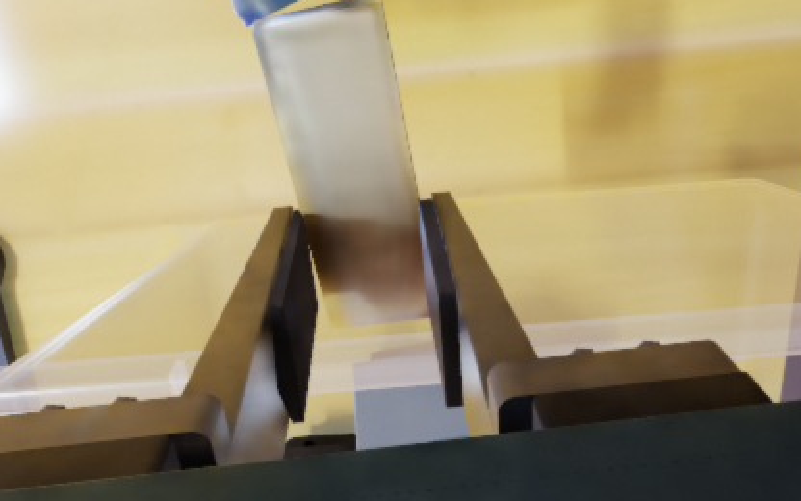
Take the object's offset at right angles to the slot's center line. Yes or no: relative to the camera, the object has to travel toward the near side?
Yes
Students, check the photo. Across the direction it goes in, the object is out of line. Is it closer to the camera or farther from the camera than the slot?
Farther
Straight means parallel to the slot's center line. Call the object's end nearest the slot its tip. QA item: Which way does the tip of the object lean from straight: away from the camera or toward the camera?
The tip leans 4° toward the camera.
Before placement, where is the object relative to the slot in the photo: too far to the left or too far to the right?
It's too far to the right.
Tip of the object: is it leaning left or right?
Left.
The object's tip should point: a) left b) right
b
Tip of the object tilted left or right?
Left
